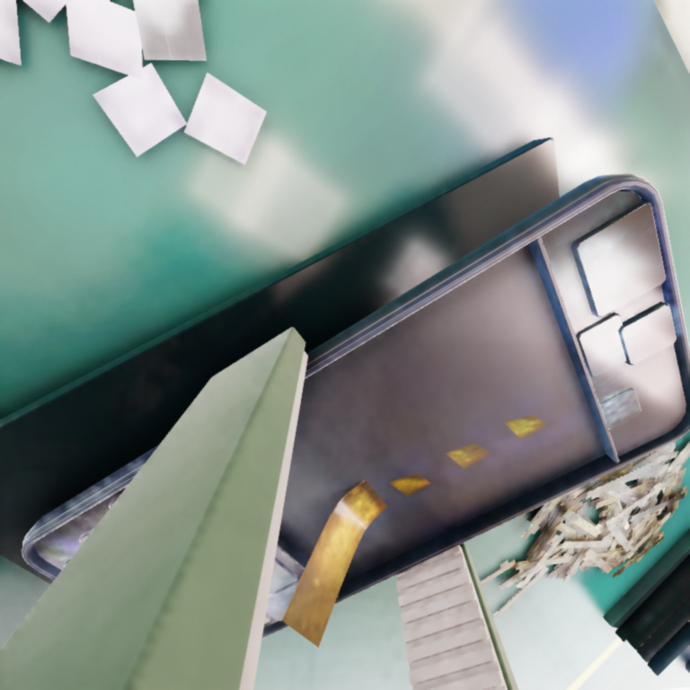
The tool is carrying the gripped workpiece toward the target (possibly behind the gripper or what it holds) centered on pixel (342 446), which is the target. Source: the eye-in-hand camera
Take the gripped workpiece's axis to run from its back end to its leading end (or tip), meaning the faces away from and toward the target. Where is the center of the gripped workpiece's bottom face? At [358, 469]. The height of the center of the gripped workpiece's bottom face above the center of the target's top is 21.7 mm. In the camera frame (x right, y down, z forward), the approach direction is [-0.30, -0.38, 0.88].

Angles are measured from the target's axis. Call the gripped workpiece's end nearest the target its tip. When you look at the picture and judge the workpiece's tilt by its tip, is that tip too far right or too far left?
The tip is too far right.

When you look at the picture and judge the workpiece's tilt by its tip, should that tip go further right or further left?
The tip should go further left.

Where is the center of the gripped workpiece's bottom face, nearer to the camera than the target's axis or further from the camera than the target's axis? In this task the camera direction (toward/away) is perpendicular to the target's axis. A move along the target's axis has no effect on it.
nearer

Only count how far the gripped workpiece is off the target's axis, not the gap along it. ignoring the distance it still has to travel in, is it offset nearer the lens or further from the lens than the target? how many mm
nearer the lens, 9.8 mm

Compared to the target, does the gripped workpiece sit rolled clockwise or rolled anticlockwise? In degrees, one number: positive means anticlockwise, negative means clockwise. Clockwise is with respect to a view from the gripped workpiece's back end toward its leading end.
8

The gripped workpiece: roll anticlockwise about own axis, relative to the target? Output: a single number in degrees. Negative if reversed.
8

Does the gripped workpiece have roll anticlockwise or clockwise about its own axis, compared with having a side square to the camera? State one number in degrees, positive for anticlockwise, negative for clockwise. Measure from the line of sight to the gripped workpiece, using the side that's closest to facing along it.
24

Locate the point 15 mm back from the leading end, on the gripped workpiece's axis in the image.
[366, 515]

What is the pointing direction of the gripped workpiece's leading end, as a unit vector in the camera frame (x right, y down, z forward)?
[-0.09, -0.41, 0.91]

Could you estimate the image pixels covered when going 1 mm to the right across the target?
2.9

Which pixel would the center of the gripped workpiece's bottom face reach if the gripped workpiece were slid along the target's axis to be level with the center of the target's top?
[336, 423]
